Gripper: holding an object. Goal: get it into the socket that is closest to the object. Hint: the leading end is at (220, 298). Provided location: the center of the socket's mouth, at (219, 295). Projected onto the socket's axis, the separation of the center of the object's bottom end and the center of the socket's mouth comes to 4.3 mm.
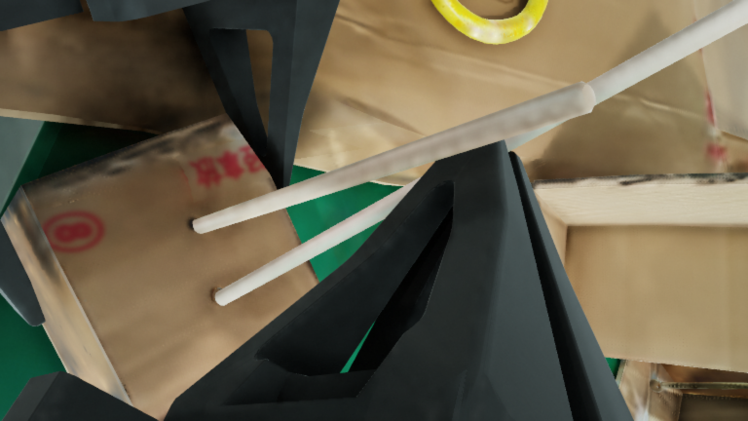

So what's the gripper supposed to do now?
Swing the object's back end 15° toward the bottom of the picture and 15° toward the viewer, pivoting on its leading end. Shift the object 1.2 mm toward the top of the picture and 1.6 mm away from the viewer. Then push it straight in.

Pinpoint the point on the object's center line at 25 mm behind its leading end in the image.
(271, 270)

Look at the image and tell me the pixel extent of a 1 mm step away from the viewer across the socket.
3.1

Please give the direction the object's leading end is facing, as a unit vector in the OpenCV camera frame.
[-0.72, 0.40, 0.56]

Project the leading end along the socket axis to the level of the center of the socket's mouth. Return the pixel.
(214, 299)

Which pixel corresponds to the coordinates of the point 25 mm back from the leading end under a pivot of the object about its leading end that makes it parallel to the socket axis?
(255, 295)

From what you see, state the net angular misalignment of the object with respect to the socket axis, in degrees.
21°
